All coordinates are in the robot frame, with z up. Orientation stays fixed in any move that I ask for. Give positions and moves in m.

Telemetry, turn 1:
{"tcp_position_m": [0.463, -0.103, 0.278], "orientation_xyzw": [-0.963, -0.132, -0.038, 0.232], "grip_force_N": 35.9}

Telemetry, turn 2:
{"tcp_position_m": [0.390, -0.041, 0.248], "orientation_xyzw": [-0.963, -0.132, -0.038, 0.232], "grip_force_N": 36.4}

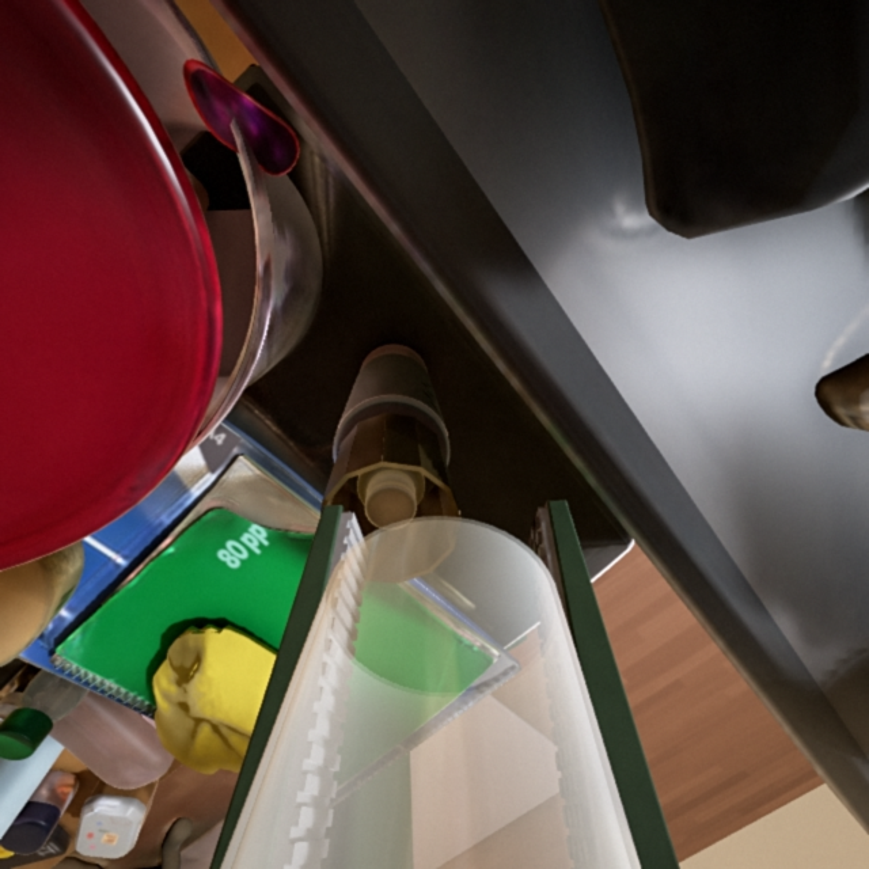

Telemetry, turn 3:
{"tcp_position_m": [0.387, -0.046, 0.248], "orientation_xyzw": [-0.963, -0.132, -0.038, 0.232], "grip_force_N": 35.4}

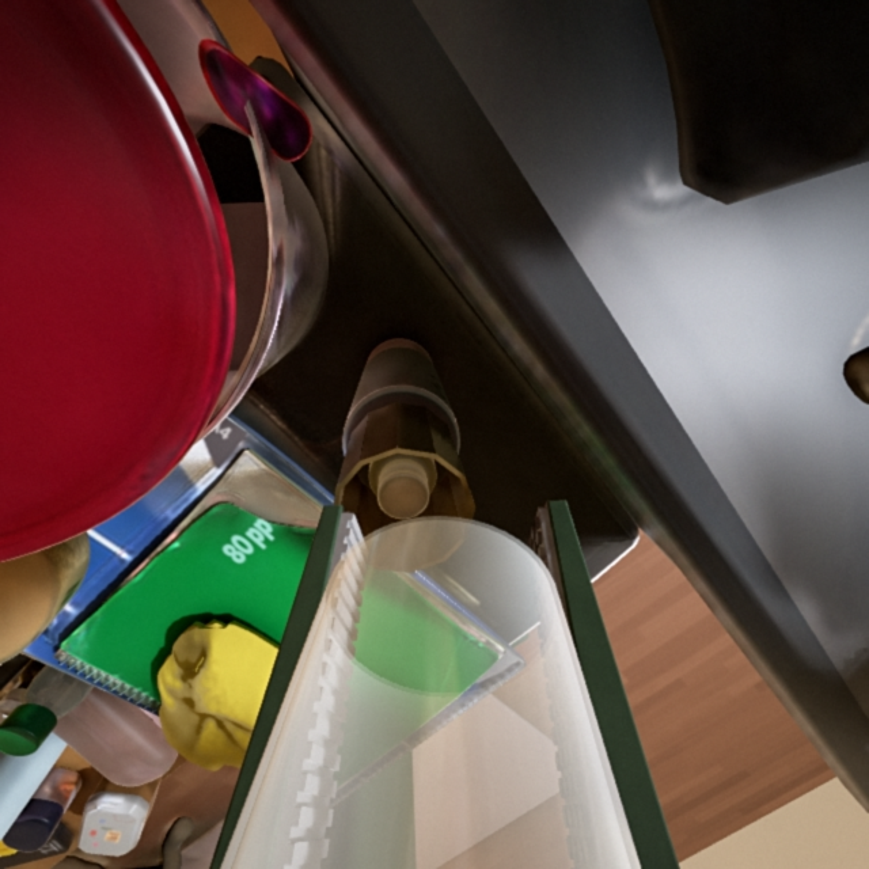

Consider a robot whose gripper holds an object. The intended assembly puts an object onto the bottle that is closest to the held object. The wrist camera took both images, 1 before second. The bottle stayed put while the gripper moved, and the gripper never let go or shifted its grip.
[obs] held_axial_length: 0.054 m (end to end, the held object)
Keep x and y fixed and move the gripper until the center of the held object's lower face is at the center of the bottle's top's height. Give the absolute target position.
[0.387, -0.046, 0.210]
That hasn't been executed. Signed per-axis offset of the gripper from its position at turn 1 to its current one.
[-0.076, 0.057, -0.030]
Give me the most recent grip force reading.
35.4 N
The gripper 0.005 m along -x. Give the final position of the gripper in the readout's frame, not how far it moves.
[0.382, -0.046, 0.248]
